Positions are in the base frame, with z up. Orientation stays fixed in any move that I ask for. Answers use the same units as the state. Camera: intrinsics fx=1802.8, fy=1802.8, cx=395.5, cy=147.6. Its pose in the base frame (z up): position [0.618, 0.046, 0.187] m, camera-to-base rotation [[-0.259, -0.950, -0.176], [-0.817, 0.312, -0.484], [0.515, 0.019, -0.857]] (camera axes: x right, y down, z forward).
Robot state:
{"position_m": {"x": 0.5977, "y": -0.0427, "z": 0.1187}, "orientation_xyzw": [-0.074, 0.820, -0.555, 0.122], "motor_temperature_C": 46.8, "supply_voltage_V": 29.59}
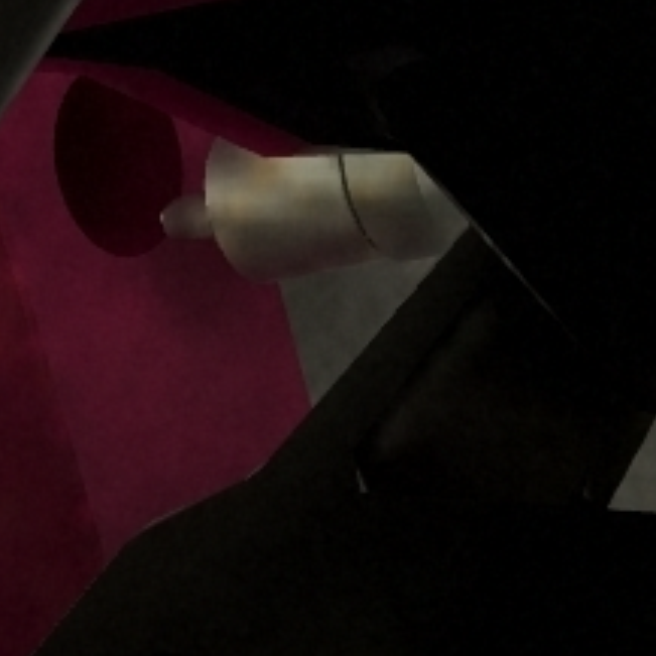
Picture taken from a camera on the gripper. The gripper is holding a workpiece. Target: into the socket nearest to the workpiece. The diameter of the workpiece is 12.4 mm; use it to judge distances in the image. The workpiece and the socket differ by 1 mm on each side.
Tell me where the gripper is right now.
{"x": 0.5977, "y": -0.0427, "z": 0.1187}
